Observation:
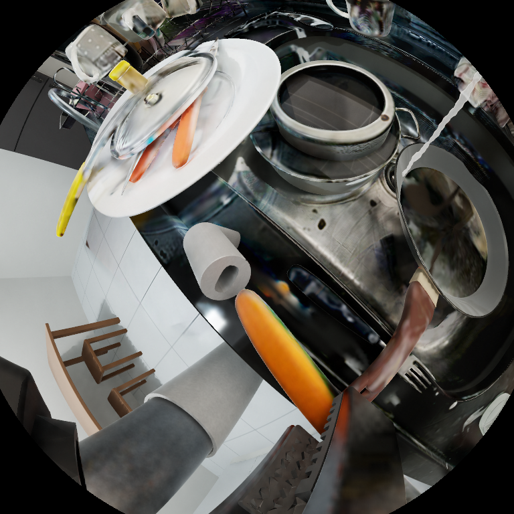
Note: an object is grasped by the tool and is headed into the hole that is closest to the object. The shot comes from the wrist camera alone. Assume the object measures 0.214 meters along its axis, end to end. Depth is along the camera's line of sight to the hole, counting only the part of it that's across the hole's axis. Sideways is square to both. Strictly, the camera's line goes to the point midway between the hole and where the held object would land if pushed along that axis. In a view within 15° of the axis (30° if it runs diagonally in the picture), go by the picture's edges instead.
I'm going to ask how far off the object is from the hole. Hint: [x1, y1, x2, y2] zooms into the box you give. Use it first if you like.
[160, 220, 340, 400]
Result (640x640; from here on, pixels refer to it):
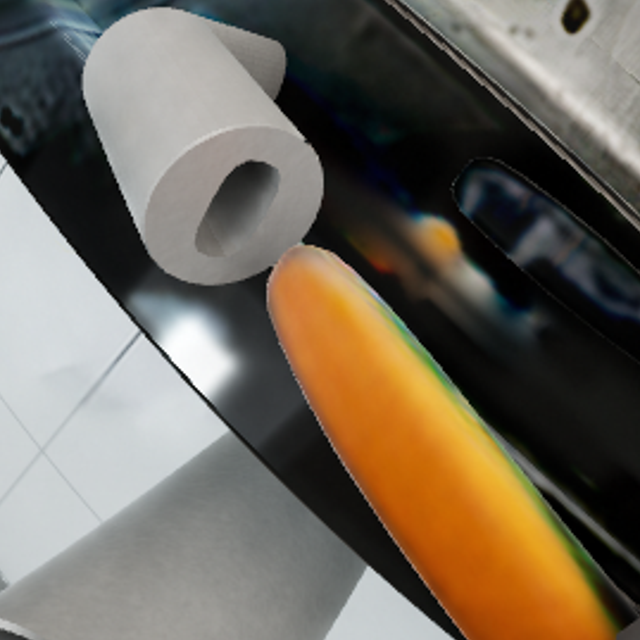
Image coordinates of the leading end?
(289, 267)
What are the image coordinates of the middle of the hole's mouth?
(237, 211)
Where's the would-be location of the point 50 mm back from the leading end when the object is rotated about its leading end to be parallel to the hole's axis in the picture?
(491, 546)
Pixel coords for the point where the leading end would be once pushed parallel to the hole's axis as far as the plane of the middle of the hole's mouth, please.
(261, 226)
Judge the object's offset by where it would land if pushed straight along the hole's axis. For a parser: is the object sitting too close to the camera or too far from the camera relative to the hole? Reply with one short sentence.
It is too far from the camera.
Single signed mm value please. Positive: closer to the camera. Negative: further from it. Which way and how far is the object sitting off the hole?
-6
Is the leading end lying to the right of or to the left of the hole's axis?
right
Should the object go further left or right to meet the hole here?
left
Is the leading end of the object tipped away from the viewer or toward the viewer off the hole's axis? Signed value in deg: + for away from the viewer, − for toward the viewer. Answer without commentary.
1
